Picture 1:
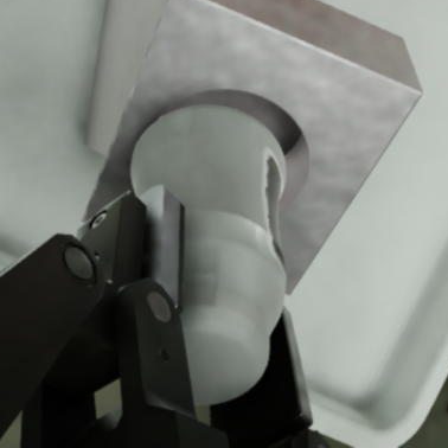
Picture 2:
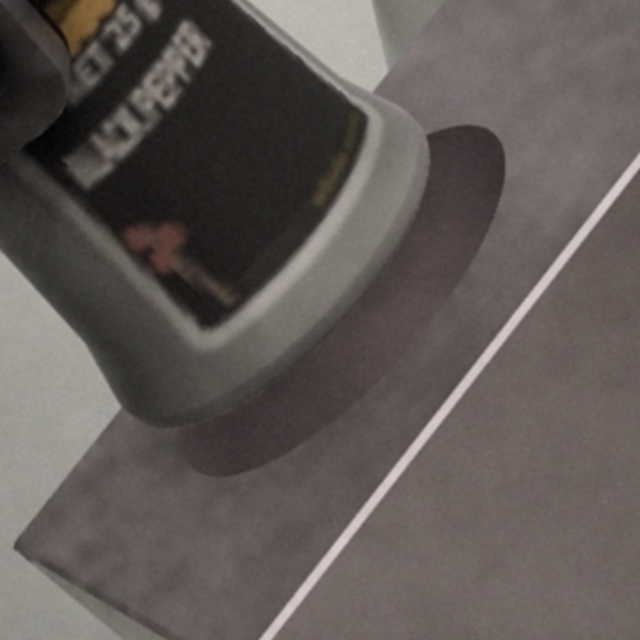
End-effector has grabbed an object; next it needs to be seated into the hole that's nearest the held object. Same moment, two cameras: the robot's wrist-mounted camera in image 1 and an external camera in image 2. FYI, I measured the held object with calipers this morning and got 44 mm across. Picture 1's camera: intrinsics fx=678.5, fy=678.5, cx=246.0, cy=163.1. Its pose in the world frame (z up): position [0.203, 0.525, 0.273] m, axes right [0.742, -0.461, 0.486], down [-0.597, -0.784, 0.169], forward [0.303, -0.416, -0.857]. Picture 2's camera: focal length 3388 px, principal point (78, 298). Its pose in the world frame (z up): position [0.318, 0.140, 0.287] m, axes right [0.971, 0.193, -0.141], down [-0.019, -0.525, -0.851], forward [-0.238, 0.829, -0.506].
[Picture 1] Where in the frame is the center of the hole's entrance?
(227, 162)

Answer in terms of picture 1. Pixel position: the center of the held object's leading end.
(208, 170)

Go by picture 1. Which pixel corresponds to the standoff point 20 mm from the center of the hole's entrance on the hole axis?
(222, 203)

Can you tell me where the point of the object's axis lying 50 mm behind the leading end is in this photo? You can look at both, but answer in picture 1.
(202, 295)

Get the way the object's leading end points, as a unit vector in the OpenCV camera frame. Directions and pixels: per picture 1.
[-0.02, -0.55, 0.83]

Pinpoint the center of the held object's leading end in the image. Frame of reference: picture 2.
(277, 272)

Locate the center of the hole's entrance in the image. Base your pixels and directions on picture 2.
(338, 298)

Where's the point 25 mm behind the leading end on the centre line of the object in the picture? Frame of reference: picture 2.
(118, 121)

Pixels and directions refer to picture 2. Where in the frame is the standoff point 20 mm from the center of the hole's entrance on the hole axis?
(206, 179)

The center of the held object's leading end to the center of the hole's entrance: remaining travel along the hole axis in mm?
5.5 mm

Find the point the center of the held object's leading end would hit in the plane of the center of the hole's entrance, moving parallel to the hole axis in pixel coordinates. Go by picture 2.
(313, 304)

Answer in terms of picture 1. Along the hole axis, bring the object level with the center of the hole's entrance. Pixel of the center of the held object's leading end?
(210, 160)

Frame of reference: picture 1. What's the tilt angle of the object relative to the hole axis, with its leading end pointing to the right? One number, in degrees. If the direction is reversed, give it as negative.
-4
